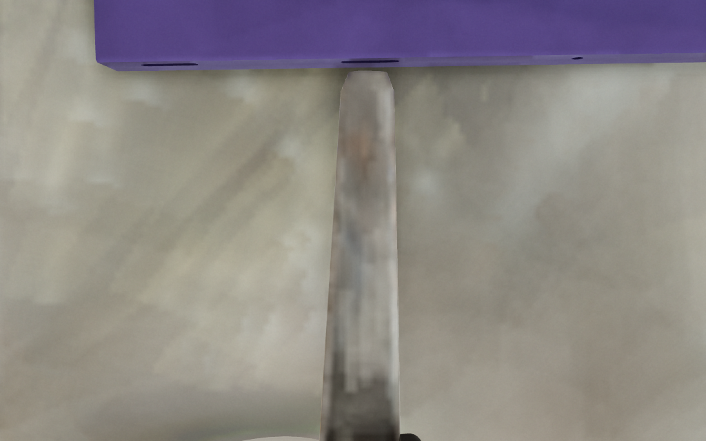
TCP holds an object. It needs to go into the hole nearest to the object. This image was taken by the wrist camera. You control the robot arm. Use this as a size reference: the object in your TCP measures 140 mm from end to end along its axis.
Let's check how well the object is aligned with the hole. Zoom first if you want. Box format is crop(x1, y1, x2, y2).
crop(270, 0, 540, 270)
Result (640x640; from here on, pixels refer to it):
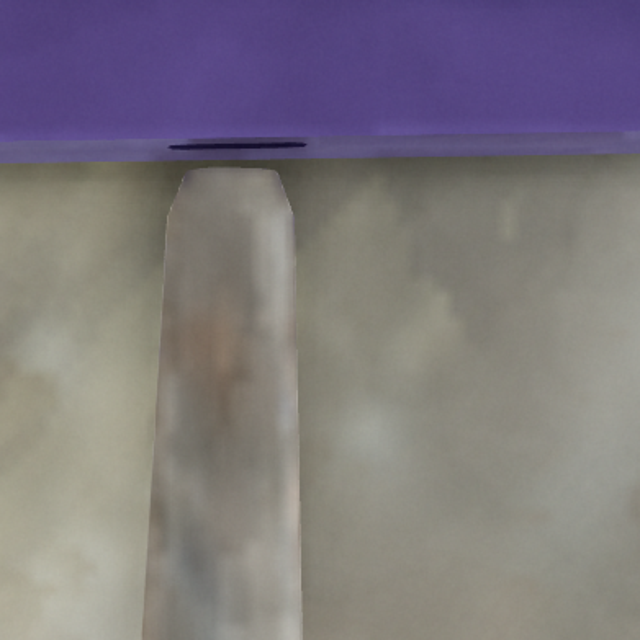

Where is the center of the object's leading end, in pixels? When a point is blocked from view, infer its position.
(231, 170)

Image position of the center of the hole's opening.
(237, 146)

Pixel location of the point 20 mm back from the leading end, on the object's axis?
(226, 396)

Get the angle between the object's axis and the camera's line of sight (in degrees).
69

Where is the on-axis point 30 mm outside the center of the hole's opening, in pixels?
(238, 487)

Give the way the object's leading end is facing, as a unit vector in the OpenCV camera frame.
[0.02, -0.99, 0.13]

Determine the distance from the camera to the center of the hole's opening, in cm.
12.6 cm

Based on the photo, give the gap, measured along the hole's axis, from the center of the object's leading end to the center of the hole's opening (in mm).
2

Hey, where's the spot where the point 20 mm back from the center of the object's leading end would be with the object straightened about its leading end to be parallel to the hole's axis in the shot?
(232, 401)

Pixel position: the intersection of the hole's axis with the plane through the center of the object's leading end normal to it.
(237, 174)

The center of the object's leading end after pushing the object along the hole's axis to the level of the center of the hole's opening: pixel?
(231, 142)

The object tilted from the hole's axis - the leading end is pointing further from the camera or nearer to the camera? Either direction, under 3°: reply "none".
Further

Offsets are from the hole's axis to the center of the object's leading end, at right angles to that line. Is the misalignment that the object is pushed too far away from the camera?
No

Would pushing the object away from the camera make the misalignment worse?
No

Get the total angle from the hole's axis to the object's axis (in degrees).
11
